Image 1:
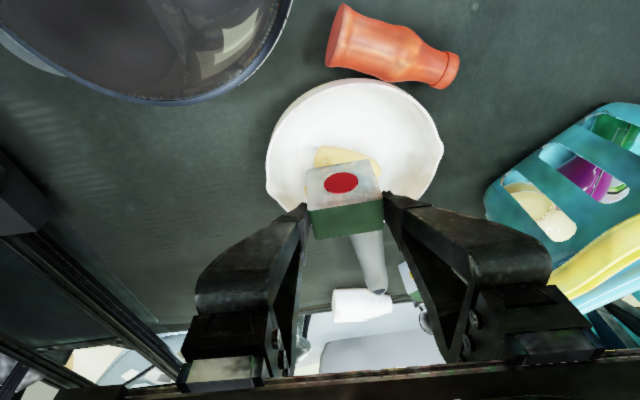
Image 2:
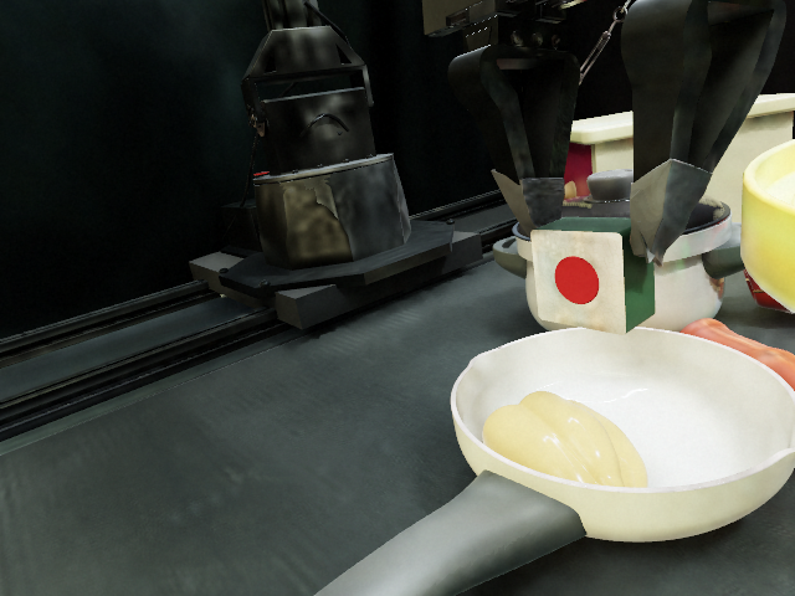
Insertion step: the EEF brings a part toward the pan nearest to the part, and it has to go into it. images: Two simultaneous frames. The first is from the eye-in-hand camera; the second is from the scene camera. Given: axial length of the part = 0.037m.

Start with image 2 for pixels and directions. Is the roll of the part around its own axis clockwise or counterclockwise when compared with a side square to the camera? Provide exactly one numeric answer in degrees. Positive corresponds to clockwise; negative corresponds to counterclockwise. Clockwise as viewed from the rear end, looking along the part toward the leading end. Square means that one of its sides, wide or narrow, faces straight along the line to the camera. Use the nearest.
+32
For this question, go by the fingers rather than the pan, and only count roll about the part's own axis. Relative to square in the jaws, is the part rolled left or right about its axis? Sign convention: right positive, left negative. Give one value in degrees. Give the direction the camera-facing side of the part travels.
+4
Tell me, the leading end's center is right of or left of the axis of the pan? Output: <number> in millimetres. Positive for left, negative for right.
+2.7
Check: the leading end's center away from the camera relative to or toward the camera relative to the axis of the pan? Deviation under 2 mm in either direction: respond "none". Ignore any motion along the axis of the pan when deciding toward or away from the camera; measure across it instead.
away
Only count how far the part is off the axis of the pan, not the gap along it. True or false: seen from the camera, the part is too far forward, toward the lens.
False
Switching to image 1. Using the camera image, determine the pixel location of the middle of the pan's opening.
(352, 170)
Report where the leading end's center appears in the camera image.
(339, 178)
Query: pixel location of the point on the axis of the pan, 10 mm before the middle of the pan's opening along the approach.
(355, 178)
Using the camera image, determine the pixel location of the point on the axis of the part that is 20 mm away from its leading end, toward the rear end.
(343, 199)
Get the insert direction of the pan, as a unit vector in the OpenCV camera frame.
[-0.07, -0.64, 0.77]
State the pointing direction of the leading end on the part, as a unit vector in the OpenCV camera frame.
[-0.06, -0.63, 0.77]
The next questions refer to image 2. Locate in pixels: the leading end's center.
(594, 317)
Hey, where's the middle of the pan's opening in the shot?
(606, 389)
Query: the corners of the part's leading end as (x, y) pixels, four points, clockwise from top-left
(538, 319), (569, 302), (655, 316), (626, 336)
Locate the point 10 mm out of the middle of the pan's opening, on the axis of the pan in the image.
(605, 365)
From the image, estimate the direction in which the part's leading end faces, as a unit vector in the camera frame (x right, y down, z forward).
[0.17, 0.94, 0.30]
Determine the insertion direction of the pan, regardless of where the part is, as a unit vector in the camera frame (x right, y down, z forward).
[0.17, 0.94, 0.31]
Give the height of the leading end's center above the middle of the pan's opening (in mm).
22.5
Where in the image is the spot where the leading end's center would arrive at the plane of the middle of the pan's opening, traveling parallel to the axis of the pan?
(597, 370)
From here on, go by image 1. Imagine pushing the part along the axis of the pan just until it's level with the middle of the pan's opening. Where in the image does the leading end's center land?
(335, 158)
